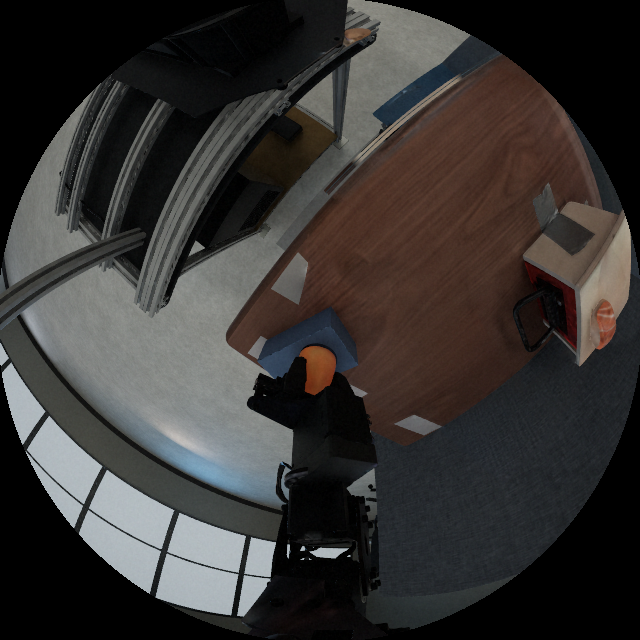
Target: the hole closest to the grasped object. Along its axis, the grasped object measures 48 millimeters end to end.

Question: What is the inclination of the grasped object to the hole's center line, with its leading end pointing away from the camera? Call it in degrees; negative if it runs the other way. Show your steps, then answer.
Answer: Leading end at (317, 358)
30 mm back along its center line: (314, 384)
If it were straight, that would be at (314, 381)
The difference has a component of 3.3 px away from the camera
At about 0.79 px/mm, that's 3.3 / 0.79 = 4.2 mm
Its tail end leans asin(4.2 / 30) = 8° that way, so its leading end points toward the camera
Answer: -8
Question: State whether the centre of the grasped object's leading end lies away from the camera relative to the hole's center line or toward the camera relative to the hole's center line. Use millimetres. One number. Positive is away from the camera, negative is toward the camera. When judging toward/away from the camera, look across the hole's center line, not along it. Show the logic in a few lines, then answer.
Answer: Leading end at (317, 358), hole at (317, 359)
Gap along the axis ≈ 4.7 mm
Pushed straight in, it lands at (317, 355)
Its miss has a component of 3.3 px toward the camera
Scale that way ≈ 0.78 px/mm
Offset = 3.3 / 0.78 = 4.2 mm
Answer: -4.2
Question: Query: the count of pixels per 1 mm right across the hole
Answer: 1.0
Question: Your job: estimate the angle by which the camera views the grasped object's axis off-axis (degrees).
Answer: 49 deg
